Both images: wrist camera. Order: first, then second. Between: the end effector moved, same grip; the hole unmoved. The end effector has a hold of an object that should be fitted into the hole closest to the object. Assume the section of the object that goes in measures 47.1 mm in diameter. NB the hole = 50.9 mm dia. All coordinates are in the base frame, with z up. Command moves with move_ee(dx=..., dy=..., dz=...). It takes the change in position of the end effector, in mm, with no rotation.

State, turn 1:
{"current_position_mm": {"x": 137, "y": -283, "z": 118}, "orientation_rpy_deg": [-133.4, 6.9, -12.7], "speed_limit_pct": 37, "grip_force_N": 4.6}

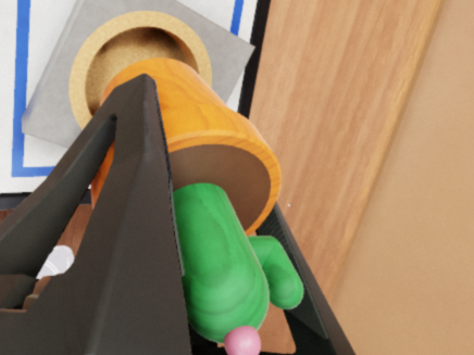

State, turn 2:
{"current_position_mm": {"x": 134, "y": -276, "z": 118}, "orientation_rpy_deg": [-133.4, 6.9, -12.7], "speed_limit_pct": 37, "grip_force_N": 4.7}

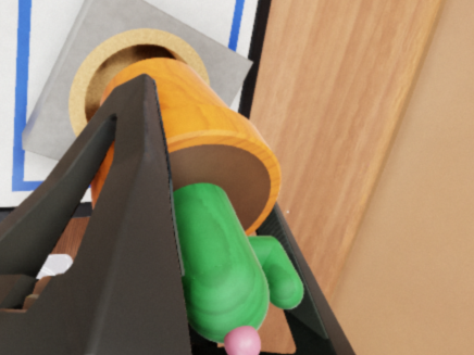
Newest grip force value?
4.7 N
